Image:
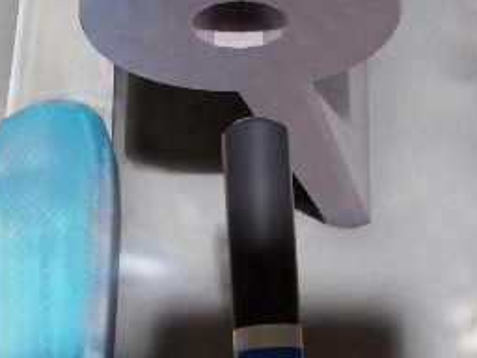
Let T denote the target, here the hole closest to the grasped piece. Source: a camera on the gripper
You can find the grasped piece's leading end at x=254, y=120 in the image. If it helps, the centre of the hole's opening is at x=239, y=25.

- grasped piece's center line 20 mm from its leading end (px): x=265, y=297
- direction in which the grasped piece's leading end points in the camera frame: [-0.06, -1.00, 0.05]
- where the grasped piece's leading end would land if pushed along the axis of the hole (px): x=254, y=31
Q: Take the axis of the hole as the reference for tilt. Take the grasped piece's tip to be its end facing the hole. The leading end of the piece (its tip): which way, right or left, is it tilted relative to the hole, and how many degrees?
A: Left, 3°
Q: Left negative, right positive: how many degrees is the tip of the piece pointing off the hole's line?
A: -3°
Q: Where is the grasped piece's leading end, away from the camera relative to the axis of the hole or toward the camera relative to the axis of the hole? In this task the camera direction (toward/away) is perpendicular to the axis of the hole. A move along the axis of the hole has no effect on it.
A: away
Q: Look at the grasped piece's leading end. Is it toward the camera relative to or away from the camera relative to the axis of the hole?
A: away
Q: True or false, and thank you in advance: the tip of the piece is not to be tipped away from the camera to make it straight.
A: False
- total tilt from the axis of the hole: 5 degrees
